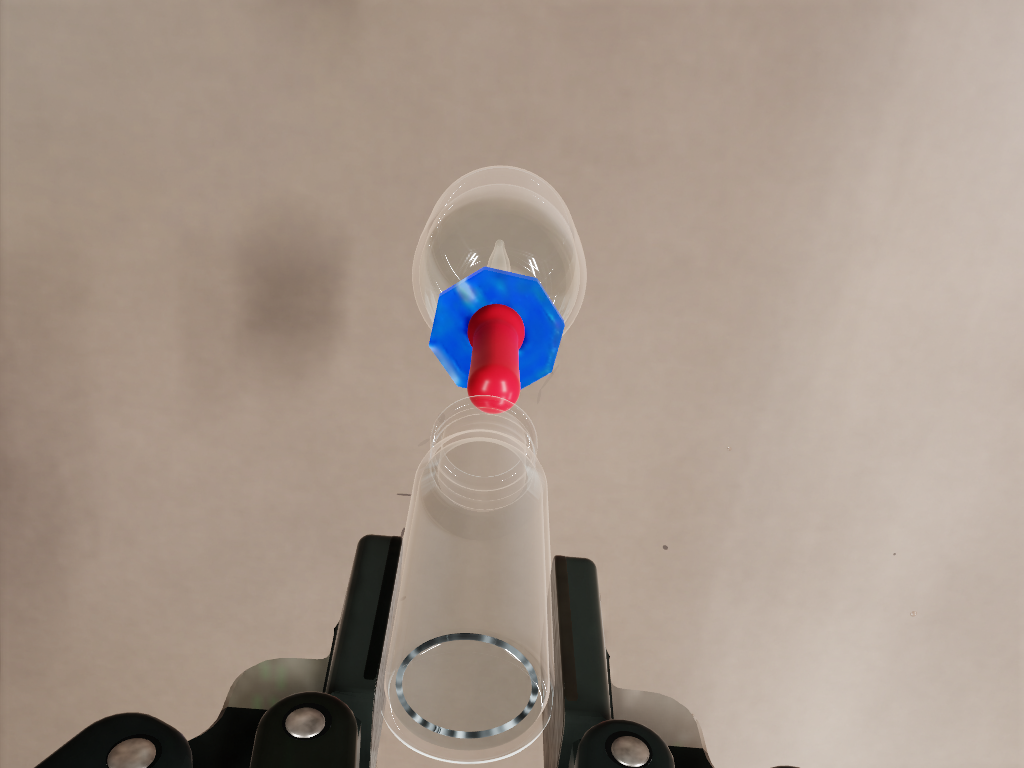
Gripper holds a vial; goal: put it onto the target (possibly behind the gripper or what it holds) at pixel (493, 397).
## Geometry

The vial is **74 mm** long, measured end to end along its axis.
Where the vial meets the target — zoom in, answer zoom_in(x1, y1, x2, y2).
zoom_in(360, 330, 570, 540)
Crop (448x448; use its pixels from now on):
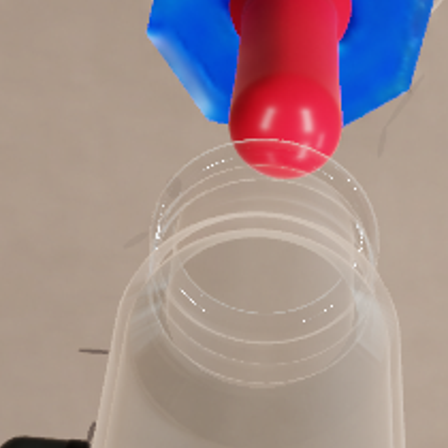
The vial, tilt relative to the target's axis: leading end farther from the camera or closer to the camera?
closer
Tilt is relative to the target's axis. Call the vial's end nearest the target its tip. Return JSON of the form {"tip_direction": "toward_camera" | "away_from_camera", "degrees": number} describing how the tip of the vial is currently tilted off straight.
{"tip_direction": "toward_camera", "degrees": 3}
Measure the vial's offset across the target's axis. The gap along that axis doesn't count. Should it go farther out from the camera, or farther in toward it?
Farther in toward the camera, 2.9 mm.
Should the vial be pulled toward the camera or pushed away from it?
pulled
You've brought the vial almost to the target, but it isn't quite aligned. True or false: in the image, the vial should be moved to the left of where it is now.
False
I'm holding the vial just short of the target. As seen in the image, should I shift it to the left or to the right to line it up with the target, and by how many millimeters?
To the right, 1.6 mm
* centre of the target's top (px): [284, 143]
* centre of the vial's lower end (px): [264, 234]
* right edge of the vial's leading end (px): [378, 240]
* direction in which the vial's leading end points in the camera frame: [0.01, -0.47, 0.88]
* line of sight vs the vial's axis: 32°
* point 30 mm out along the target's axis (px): [278, 279]
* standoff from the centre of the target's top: 15.9 mm
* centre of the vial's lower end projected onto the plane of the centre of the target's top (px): [268, 166]
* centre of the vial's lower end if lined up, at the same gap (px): [281, 210]
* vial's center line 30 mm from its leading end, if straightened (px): [255, 395]
